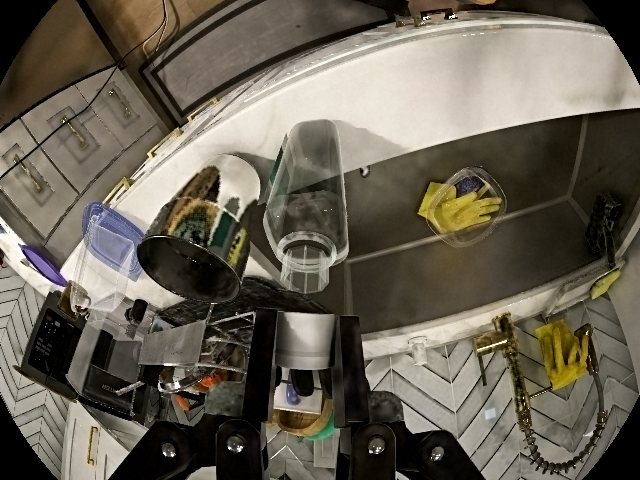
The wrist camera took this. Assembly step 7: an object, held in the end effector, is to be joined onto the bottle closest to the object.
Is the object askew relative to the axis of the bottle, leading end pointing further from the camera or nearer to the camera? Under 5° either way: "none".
Nearer
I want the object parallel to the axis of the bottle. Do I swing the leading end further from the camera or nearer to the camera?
Further
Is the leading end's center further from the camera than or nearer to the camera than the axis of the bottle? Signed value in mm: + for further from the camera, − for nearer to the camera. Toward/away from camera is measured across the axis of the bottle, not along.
5
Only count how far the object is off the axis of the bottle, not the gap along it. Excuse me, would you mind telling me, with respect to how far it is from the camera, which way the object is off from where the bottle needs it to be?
Too far from the camera
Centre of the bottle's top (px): (304, 282)
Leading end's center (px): (305, 313)
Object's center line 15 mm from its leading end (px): (303, 353)
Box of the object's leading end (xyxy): [274, 311, 337, 314]
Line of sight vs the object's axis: 89°
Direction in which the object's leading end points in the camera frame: [0.05, -0.95, 0.31]
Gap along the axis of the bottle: 11 mm
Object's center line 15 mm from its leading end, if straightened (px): (303, 352)
